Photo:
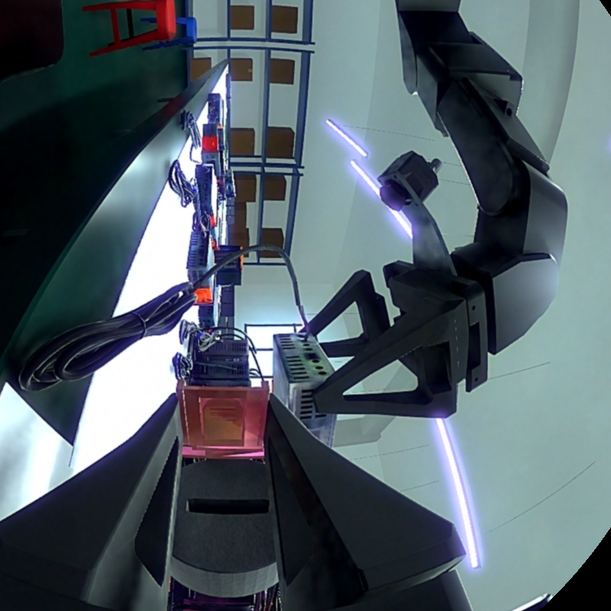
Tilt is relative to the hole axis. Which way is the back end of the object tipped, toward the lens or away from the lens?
Toward the lens
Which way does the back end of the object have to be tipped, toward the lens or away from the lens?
Away from the lens
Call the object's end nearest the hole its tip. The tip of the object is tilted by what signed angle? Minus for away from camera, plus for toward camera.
-11°
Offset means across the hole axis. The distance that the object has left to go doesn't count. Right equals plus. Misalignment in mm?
-2.0 mm
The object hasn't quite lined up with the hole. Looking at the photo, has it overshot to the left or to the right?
It has overshot to the left.
